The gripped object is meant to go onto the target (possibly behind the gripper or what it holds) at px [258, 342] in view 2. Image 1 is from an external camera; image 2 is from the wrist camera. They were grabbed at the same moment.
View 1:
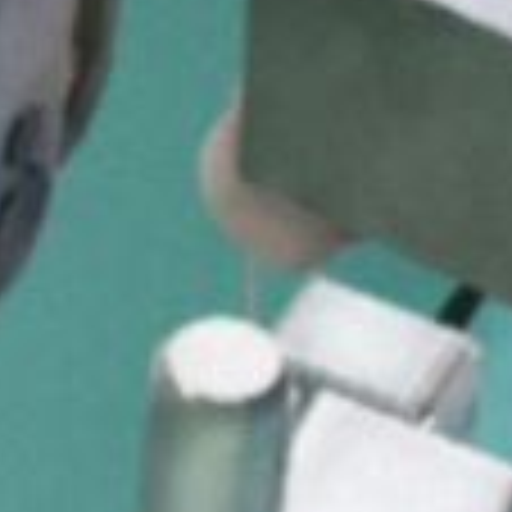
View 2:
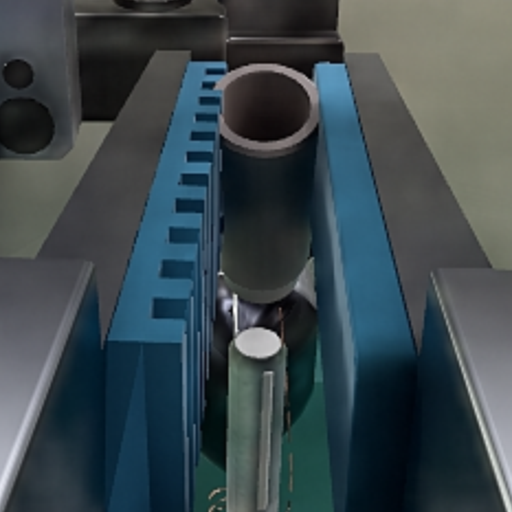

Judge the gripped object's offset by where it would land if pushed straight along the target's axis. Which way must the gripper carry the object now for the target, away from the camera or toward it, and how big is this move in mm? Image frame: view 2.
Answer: Away from the camera, 1.8 mm.
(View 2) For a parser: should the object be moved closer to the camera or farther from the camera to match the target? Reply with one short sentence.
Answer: It should be moved farther from the camera.
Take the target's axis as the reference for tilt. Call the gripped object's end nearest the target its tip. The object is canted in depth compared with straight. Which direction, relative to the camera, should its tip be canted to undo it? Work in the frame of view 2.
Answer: Toward the camera
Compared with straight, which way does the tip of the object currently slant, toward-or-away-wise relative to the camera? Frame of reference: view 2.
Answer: Away from the camera
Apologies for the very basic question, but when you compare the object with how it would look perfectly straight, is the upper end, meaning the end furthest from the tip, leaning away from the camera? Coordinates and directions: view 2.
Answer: No
